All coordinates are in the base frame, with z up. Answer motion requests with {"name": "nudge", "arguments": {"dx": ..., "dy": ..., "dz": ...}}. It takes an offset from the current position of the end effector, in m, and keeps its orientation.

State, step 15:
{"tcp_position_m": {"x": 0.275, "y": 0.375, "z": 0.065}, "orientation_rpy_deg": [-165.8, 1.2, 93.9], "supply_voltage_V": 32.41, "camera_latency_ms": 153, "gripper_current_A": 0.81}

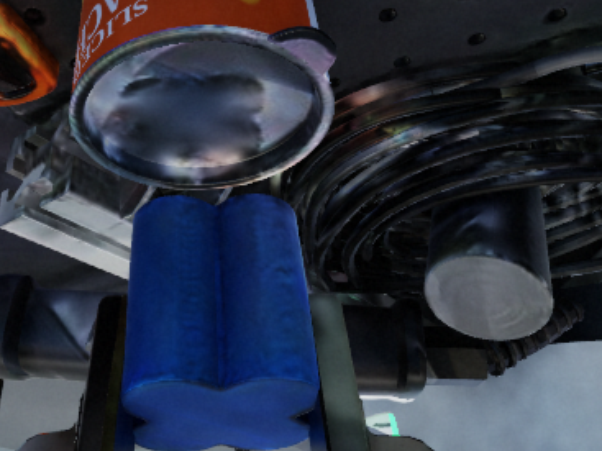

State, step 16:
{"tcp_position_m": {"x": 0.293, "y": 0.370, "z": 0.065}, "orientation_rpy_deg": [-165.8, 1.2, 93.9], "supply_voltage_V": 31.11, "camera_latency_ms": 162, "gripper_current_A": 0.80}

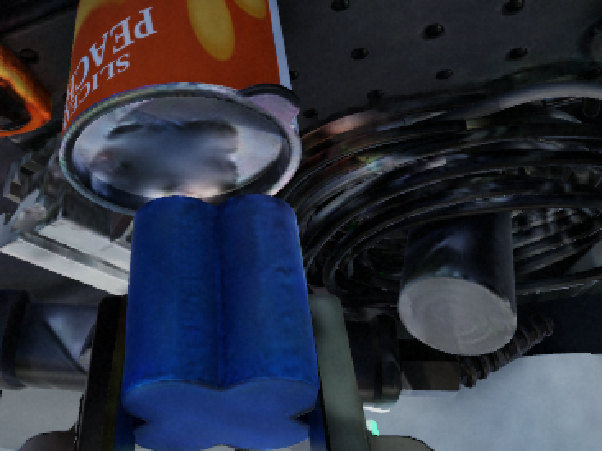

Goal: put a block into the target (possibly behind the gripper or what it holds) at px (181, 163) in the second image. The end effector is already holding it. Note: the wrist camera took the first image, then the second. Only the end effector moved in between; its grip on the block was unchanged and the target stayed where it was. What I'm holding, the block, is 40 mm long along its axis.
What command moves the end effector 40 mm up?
{"name": "nudge", "arguments": {"dx": 0.000, "dy": 0.000, "dz": 0.040}}
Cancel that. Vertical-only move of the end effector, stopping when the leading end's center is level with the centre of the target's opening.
{"name": "nudge", "arguments": {"dx": 0.000, "dy": 0.000, "dz": -0.026}}
